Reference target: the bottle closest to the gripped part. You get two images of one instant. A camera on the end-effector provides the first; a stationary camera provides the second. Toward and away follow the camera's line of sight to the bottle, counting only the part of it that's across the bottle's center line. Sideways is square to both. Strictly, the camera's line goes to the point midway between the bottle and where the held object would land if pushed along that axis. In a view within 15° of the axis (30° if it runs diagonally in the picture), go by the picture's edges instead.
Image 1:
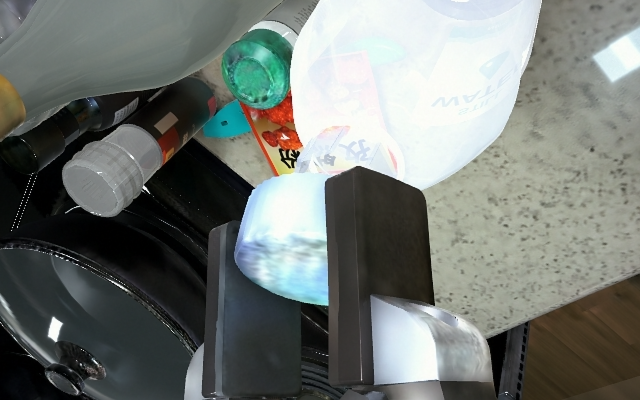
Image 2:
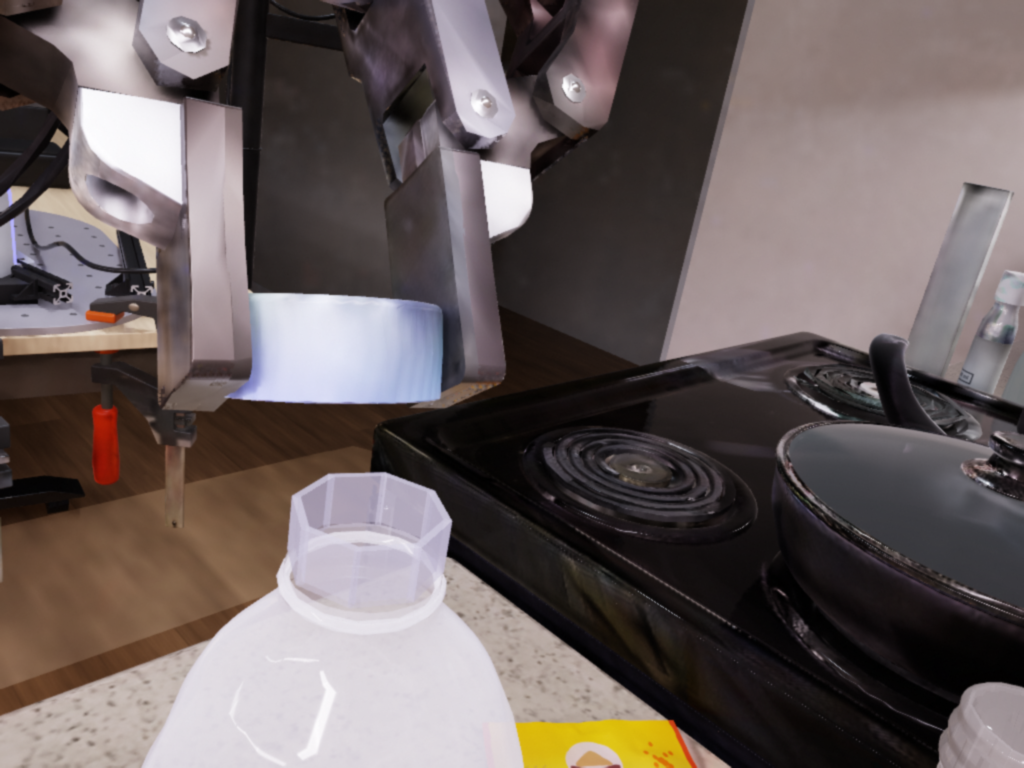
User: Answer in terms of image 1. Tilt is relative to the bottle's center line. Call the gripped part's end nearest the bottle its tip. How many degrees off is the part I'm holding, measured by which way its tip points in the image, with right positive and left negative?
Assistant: -15°
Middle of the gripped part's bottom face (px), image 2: [328, 396]
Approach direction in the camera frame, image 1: [0.35, -0.60, 0.72]
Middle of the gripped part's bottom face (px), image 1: [322, 216]
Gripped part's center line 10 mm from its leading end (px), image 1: [314, 257]
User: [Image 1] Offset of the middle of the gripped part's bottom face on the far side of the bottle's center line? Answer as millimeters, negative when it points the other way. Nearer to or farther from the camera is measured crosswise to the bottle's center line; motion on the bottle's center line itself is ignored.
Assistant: -14
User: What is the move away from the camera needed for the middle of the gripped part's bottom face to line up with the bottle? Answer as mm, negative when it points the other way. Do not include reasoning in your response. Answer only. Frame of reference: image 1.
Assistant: 14
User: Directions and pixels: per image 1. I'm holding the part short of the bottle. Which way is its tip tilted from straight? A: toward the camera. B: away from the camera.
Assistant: A
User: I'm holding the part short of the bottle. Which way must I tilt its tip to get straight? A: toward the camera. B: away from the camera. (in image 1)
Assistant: B
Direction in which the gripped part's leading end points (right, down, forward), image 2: [-0.04, 1.00, 0.04]
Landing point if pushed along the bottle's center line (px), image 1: [357, 154]
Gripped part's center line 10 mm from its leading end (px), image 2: [329, 328]
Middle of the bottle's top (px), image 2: [372, 508]
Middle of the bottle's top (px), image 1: [337, 192]
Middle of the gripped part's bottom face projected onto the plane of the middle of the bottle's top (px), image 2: [313, 540]
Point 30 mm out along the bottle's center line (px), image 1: [293, 269]
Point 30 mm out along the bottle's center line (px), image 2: [392, 345]
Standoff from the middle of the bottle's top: 25 mm
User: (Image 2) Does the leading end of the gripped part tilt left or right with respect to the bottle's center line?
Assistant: Right
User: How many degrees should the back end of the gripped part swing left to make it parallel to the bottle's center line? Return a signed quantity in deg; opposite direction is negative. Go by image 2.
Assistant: -5
